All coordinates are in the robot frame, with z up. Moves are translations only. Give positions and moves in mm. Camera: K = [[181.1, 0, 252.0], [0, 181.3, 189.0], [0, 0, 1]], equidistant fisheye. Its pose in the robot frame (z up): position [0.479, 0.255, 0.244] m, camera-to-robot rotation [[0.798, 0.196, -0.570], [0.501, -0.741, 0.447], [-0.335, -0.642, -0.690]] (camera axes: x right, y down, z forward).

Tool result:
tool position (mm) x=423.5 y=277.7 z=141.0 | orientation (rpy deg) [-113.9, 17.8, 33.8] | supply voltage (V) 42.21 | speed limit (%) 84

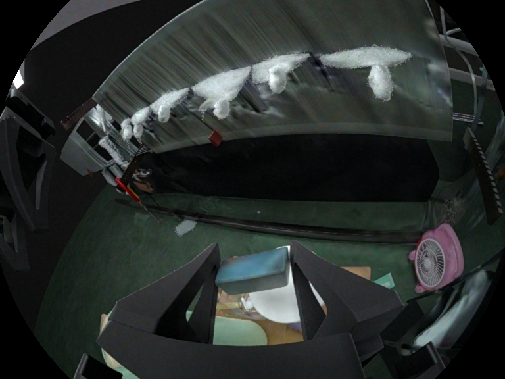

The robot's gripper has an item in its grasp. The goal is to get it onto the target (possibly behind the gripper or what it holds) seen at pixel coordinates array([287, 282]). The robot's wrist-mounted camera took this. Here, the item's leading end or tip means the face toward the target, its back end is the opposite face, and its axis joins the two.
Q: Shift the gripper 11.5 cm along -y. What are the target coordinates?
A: x=423.5 y=162.7 z=141.0
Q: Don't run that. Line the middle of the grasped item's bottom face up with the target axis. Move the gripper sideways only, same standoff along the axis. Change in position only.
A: x=9.4 y=10.8 z=0.0
